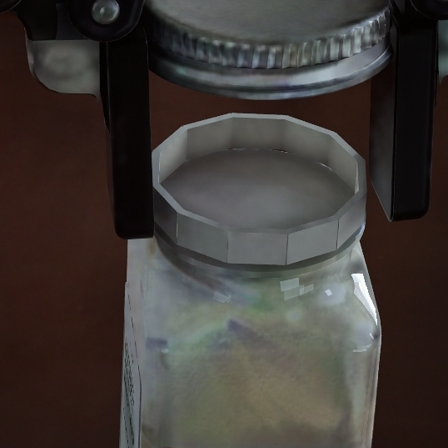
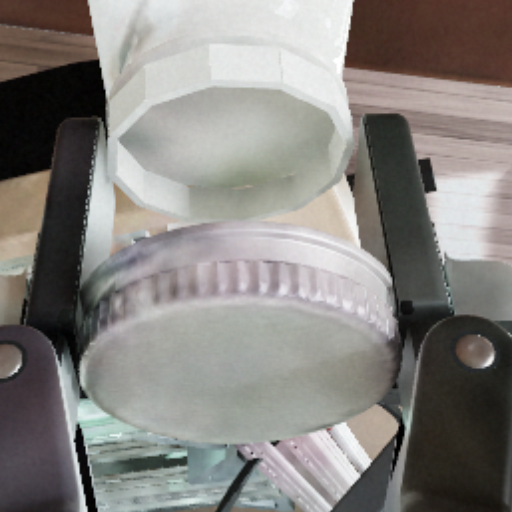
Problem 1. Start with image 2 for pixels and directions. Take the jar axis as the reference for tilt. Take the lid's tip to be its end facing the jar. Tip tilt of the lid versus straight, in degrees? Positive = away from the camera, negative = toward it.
+5°
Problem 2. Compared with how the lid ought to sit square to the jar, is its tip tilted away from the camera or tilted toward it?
Away from the camera
